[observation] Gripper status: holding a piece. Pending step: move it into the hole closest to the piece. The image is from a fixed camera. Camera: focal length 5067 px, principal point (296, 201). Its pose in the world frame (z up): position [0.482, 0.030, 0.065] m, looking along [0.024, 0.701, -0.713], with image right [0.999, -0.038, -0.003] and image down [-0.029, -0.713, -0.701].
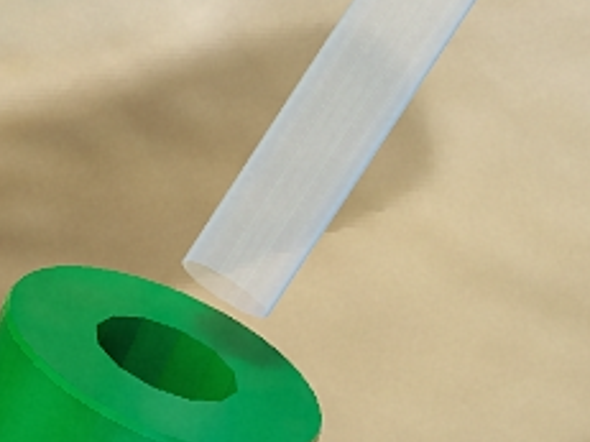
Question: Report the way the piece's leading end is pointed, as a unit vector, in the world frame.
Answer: [-0.56, -0.43, -0.71]
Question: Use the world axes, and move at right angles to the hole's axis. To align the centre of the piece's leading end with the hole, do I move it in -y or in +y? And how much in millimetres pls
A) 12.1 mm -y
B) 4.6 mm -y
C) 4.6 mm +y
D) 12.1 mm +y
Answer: B
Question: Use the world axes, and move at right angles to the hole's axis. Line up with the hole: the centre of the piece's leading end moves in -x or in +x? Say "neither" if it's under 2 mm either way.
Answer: -x
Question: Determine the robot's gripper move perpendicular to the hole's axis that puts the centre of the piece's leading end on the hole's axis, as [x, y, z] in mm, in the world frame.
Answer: [-2.7, -4.6, 3.0]
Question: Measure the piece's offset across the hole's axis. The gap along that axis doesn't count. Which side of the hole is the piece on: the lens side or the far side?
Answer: the far side
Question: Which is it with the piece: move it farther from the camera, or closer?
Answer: Move it closer to the camera, 5.8 mm.
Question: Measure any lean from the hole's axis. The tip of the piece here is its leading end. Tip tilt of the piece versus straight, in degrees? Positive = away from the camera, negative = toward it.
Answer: -10°
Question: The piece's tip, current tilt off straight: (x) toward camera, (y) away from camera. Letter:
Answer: x
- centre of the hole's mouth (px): (166, 358)
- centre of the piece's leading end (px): (225, 289)
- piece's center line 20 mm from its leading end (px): (364, 76)
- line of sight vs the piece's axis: 78°
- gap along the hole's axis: 4.8 mm
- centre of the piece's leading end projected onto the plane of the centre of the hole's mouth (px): (201, 340)
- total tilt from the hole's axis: 13°
